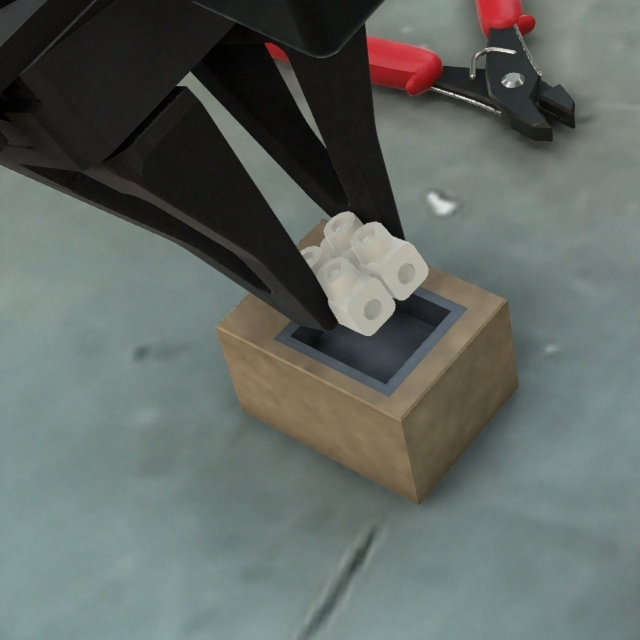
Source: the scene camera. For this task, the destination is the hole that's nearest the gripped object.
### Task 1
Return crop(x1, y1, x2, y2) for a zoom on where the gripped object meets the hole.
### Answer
crop(190, 160, 490, 460)
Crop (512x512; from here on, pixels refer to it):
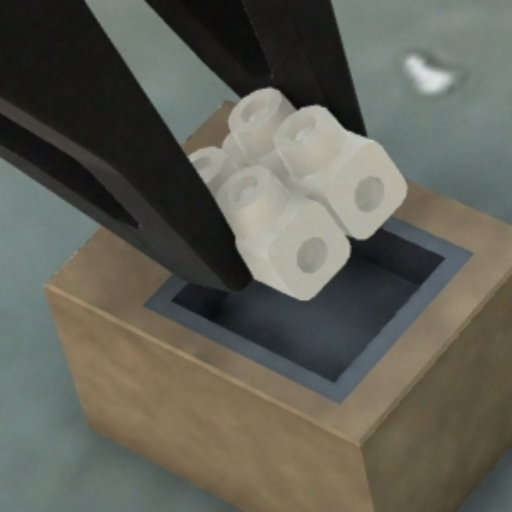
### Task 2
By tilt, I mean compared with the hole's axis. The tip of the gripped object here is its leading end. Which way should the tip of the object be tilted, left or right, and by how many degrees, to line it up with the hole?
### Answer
Left, 19 degrees
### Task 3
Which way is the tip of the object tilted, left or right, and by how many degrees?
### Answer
Right, 19 degrees
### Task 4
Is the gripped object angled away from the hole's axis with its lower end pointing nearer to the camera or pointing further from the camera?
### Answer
nearer
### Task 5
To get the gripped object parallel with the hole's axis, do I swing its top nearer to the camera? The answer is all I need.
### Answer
yes
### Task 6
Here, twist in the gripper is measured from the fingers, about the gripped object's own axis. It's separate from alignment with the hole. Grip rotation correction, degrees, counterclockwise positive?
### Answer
+5°
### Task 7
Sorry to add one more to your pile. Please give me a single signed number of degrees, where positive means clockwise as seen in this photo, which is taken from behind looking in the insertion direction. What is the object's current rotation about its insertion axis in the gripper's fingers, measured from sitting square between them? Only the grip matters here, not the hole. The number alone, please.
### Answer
5
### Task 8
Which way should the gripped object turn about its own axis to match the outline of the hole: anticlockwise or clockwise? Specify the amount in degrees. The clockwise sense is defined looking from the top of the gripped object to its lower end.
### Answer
anticlockwise, 10°
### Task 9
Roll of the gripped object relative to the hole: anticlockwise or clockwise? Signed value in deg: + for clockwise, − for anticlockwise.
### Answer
10
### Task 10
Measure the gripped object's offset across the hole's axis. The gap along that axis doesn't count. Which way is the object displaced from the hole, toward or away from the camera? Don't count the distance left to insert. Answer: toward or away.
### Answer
away
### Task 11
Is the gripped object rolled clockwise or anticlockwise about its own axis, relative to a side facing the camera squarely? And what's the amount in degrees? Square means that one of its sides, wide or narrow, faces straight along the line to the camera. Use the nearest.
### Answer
anticlockwise, 18°
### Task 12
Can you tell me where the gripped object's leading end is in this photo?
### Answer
(304, 226)
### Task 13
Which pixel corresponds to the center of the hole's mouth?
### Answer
(307, 279)
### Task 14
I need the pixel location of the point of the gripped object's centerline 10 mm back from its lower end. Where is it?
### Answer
(266, 173)
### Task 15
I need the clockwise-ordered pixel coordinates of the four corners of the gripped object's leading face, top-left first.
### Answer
(305, 149), (411, 192), (304, 306), (201, 258)
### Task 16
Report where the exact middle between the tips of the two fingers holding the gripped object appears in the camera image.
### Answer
(281, 216)
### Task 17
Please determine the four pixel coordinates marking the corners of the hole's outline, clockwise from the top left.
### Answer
(282, 183), (446, 257), (334, 382), (170, 301)
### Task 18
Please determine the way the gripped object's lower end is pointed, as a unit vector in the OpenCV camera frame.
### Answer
[0.50, 0.66, 0.56]
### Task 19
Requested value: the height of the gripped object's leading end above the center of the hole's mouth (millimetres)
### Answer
8.8 mm
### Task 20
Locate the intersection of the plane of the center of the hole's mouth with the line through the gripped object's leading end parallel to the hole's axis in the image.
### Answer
(314, 271)
